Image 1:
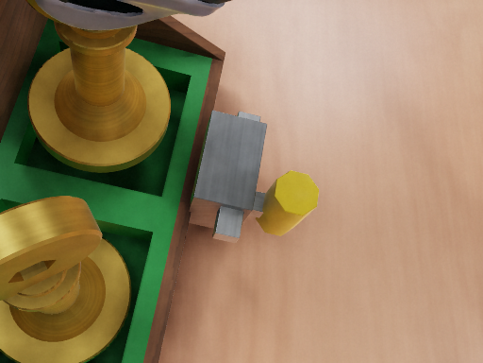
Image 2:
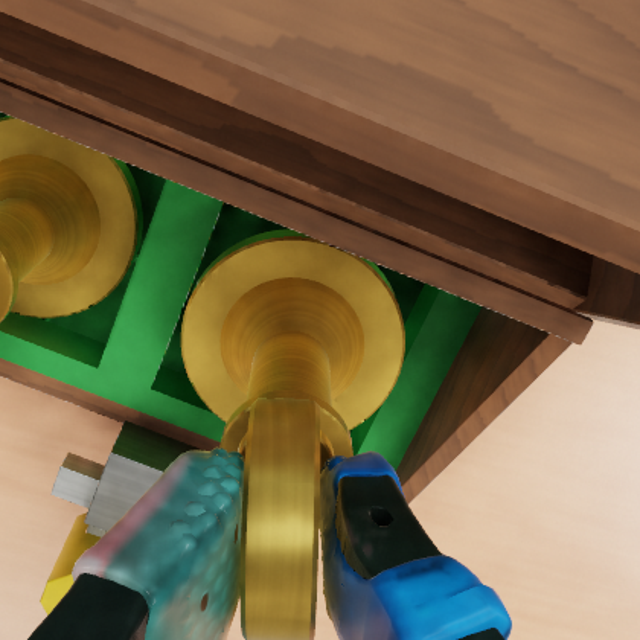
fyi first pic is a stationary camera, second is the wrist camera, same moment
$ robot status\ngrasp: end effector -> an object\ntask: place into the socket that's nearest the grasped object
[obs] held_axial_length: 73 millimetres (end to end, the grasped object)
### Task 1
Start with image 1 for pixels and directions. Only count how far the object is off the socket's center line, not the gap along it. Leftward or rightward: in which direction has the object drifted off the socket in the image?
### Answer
Leftward

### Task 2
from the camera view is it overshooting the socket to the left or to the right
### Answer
to the left
